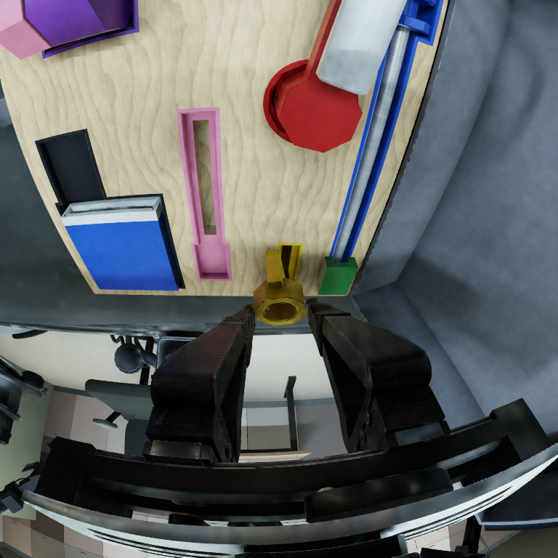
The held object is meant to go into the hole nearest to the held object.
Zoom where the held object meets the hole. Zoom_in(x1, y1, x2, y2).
zoom_in(210, 200, 340, 330)
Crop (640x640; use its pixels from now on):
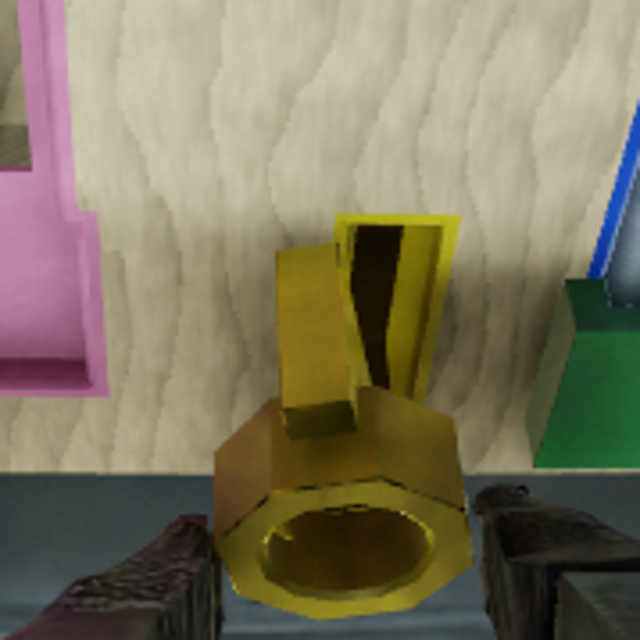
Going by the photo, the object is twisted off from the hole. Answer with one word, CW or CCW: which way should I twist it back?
CW
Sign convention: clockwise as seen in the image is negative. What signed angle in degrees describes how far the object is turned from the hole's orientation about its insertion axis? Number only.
14
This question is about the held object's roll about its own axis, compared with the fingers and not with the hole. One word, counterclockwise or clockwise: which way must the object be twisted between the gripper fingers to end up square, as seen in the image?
clockwise
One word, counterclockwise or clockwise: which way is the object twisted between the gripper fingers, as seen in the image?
counterclockwise
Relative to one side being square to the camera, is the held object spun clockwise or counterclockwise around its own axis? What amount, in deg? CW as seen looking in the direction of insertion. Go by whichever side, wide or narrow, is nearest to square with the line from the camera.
7° counterclockwise
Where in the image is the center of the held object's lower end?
x=333, y=351
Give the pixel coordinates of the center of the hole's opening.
x=378, y=345
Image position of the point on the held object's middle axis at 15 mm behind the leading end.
x=340, y=455
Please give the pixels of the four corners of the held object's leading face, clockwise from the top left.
x=274, y=249, x=338, y=239, x=383, y=438, x=329, y=445
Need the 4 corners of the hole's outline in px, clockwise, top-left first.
x=352, y=225, x=441, y=227, x=400, y=444, x=325, y=444
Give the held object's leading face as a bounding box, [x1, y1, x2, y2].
[274, 239, 383, 445]
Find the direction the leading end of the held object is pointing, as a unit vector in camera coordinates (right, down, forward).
[-0.05, -0.78, 0.63]
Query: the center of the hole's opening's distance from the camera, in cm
16.5 cm
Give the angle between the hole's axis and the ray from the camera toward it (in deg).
49
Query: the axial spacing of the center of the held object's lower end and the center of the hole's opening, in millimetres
1
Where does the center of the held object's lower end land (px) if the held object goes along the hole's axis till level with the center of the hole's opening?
x=333, y=347
